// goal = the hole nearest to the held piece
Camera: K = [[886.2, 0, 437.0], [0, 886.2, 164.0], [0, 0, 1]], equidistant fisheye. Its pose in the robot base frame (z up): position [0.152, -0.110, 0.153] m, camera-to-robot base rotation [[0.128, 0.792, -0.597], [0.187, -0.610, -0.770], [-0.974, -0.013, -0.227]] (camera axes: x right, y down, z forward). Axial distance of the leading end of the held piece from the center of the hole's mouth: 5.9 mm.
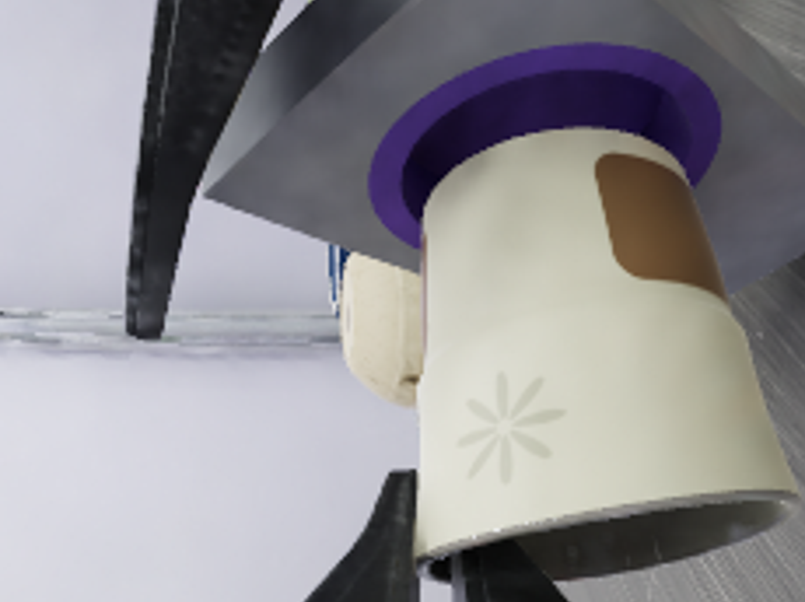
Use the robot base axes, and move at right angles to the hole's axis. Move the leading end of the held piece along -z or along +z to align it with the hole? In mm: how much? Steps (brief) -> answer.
Move right ≈ 0.2 mm, along [0.00, 0.42, -0.91]
Move to the far side ≈ -6.3 mm, along [0.00, -0.91, -0.42]
z: 0.2 × -0.91 + -6.3 × -0.42 = 2.5 mm
Answer: +z, 2.5 mm
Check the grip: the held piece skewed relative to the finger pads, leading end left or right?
left
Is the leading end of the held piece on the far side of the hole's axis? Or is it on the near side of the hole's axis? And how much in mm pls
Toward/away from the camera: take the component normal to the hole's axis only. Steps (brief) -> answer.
Leading end at (557, 205), hole at (549, 171)
Gap along the axis ≈ 5.9 mm
Pushed straight in, it lands at (552, 185)
Its miss has a component of 14.6 px to the far side
Scale that way ≈ 2.33 px/mm
Offset = 14.6 / 2.33 = 6.3 mm
Answer: far side, 6.3 mm
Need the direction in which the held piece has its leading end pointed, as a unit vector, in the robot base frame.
[-1.00, 0.02, -0.07]
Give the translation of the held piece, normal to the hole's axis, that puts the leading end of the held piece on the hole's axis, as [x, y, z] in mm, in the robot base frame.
[0.0, 5.8, 2.5]
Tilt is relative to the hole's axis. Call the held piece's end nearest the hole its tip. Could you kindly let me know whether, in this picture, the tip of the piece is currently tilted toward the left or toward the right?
The tip is tilted toward the right.
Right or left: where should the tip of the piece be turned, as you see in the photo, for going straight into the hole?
left
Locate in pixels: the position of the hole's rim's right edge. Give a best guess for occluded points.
(692, 134)
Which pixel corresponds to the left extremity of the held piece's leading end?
(431, 229)
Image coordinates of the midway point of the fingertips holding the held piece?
(437, 523)
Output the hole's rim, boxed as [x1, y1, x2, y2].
[401, 69, 691, 251]
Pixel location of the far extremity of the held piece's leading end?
(572, 267)
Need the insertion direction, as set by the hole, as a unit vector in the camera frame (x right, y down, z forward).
[-0.13, -0.79, 0.60]
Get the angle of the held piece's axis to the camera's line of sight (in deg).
57°
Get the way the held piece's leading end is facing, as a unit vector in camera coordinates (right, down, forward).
[-0.06, -0.80, 0.60]
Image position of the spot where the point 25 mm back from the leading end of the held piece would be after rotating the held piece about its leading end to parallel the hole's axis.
(579, 296)
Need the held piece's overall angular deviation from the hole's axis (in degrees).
4°
